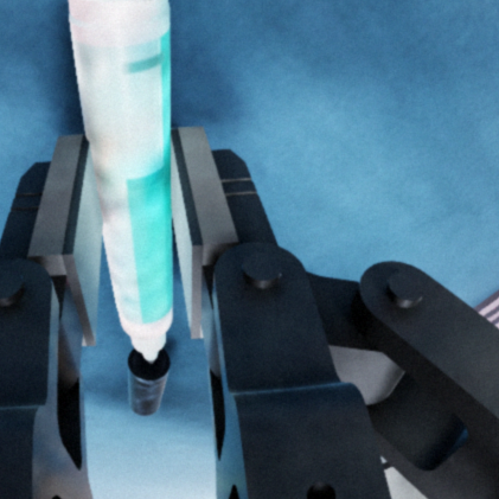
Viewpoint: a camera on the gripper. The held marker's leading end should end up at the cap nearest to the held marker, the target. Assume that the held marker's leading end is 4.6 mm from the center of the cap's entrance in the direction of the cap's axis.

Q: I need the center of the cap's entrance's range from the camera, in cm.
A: 17.8 cm

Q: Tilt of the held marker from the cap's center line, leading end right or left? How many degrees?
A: 6° right

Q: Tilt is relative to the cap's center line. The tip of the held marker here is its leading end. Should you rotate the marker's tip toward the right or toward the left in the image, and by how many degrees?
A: Toward the left, 6°

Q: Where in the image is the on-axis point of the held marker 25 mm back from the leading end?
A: (147, 328)

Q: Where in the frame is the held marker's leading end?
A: (151, 361)

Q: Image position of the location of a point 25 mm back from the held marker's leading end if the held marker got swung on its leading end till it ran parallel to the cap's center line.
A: (155, 326)

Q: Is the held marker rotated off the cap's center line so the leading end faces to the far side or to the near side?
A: far side

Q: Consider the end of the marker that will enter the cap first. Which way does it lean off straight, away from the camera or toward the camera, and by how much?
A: Away from the camera, 2°

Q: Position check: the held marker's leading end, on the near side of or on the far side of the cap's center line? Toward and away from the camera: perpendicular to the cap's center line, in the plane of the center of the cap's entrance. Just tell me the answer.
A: near side

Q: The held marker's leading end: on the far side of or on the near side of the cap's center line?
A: near side

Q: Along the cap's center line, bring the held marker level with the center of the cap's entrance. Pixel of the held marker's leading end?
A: (150, 366)

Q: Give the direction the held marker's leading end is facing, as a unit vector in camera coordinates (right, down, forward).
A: [-0.01, 0.68, 0.74]

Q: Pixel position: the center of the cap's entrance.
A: (149, 361)

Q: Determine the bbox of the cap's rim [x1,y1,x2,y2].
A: [132, 347, 165, 375]

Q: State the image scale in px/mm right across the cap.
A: 2.6

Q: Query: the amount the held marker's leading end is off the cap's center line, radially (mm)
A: 2
